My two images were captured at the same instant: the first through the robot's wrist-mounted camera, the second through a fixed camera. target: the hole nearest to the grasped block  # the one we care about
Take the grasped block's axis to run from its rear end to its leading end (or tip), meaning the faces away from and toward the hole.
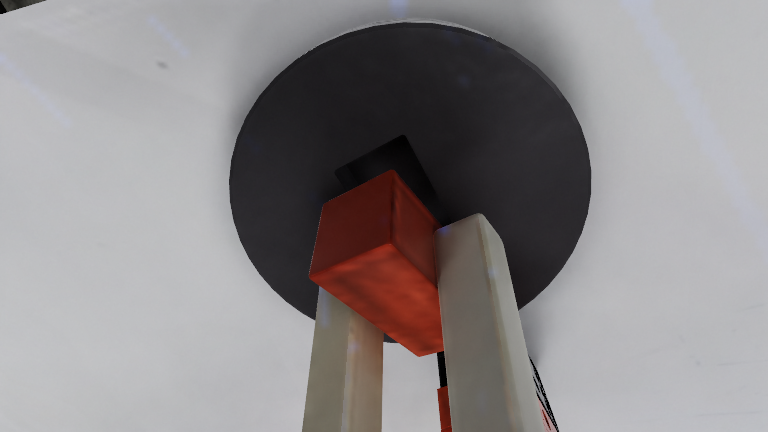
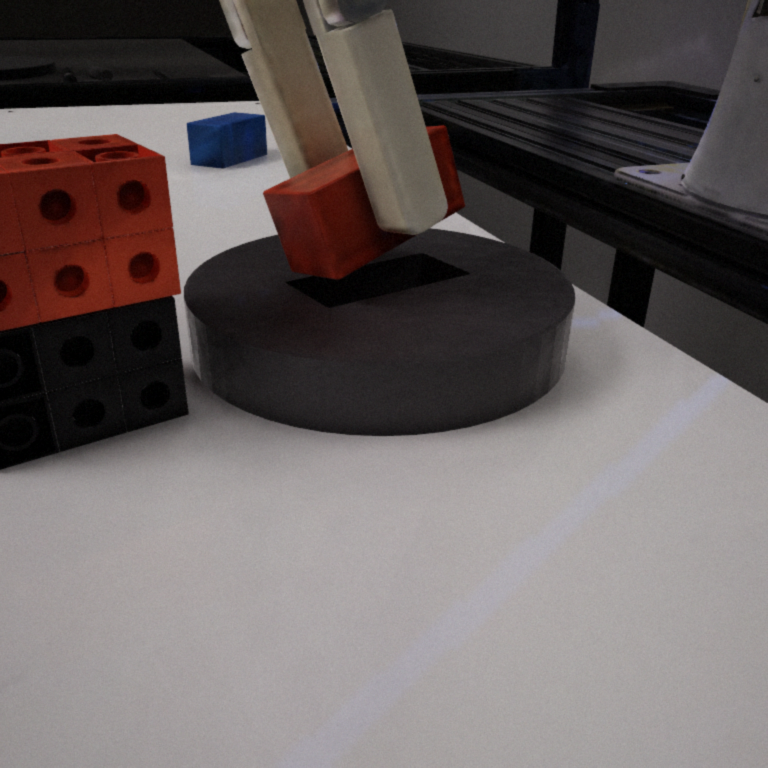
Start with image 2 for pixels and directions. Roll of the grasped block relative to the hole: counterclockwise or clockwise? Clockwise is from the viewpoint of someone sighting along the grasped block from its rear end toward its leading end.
Counterclockwise

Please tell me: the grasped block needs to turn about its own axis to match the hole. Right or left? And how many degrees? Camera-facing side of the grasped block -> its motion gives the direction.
Left, 5°

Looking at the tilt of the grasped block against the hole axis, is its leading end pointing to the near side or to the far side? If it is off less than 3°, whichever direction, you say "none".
none

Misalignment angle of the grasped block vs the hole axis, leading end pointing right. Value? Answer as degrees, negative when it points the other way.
+17

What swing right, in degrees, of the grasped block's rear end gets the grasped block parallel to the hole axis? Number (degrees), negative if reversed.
+17
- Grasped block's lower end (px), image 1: x=406, y=238
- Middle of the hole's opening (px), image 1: x=406, y=218
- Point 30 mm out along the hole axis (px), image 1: x=408, y=265
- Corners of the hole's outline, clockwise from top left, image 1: x=332, y=170, x=404, y=133, x=473, y=261, x=409, y=287
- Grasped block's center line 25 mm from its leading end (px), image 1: x=406, y=300
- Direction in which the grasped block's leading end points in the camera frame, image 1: [0.04, -0.73, 0.68]
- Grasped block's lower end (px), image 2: x=380, y=239
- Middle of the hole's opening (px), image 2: x=379, y=277
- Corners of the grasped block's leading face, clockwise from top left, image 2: x=290, y=272, x=415, y=204, x=467, y=206, x=338, y=281
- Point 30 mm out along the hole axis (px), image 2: x=380, y=193
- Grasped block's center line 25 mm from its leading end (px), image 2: x=358, y=169
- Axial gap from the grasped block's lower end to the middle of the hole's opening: 14.1 mm
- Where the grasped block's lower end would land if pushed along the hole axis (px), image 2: x=379, y=277
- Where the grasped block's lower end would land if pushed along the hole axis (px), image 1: x=406, y=219

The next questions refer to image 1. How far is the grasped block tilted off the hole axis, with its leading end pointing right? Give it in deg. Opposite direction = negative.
+2

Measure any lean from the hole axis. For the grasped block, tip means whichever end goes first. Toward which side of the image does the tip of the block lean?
Right

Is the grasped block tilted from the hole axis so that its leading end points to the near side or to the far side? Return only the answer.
Near side

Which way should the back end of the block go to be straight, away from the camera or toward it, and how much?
Toward the camera, 17 degrees.
